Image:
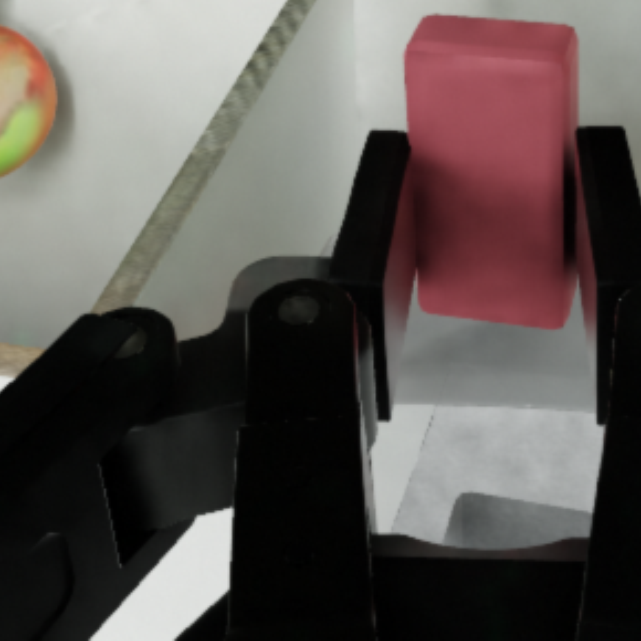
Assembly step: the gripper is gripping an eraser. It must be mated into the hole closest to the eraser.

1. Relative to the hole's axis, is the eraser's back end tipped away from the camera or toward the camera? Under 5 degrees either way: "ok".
ok
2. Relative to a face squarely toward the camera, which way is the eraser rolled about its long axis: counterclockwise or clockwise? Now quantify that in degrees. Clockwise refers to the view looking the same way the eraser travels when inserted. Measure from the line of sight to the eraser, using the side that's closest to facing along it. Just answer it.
Clockwise, 13 degrees
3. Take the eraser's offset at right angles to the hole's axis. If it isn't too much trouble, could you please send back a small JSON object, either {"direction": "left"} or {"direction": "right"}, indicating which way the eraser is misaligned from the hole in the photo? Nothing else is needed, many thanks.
{"direction": "left"}
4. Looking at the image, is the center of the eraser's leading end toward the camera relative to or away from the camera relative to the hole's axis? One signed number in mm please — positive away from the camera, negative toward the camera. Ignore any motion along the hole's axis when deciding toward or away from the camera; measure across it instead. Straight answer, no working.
-5
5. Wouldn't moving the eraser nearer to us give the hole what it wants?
No
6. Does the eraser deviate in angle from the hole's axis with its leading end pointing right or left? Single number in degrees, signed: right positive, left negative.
+1
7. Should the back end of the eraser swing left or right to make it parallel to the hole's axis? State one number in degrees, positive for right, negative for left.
+1
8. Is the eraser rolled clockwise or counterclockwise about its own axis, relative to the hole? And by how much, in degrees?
0 degrees
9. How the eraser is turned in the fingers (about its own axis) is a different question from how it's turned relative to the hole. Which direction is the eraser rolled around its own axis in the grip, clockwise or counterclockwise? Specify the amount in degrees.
Clockwise, 11 degrees
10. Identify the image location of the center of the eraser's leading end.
[498, 301]
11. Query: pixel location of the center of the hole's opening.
[521, 533]
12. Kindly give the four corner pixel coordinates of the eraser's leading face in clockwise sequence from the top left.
[435, 268], [578, 286], [565, 336], [416, 317]
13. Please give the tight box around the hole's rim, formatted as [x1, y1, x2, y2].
[438, 489, 601, 580]
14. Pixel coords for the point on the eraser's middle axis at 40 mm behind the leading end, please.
[491, 60]
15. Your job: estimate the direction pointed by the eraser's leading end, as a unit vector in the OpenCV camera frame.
[0.05, 0.89, 0.45]
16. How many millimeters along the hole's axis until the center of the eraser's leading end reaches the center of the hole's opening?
51 mm
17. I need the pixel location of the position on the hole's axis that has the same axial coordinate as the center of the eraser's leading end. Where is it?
[522, 278]
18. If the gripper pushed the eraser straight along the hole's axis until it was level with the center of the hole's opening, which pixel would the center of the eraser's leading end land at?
[499, 558]
